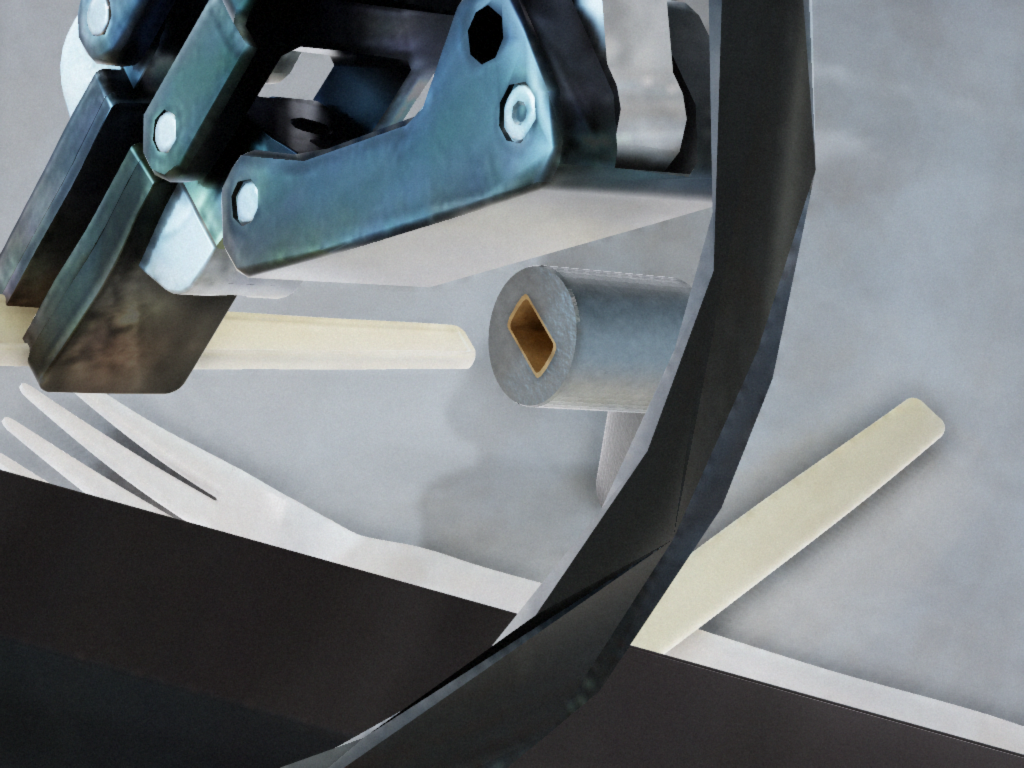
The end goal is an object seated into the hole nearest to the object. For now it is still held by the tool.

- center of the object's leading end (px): [467, 347]
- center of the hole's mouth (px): [531, 335]
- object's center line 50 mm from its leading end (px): [175, 333]
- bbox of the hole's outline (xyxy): [507, 296, 556, 375]
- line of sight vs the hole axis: 51°
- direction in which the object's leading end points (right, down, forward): [0.76, 0.03, 0.65]
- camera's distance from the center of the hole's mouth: 43.2 cm
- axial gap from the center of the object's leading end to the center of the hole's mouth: 14.4 mm
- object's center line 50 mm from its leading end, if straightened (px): [170, 326]
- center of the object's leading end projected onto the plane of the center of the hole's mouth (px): [544, 352]

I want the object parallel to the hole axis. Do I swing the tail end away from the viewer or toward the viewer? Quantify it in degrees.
away, 2°

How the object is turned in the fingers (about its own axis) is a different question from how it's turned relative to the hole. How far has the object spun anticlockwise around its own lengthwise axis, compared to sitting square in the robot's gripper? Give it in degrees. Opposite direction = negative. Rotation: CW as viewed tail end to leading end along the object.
0

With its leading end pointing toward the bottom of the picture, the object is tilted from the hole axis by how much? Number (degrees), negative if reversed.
-1

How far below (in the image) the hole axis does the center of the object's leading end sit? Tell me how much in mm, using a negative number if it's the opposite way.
2.3

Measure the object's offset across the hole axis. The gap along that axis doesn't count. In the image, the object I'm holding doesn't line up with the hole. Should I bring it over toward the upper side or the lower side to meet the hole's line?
upper

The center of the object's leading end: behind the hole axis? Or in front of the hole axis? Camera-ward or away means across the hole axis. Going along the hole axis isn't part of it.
in front

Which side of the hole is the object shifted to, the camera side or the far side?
The camera side, 3.3 mm.
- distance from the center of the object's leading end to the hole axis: 4.1 mm
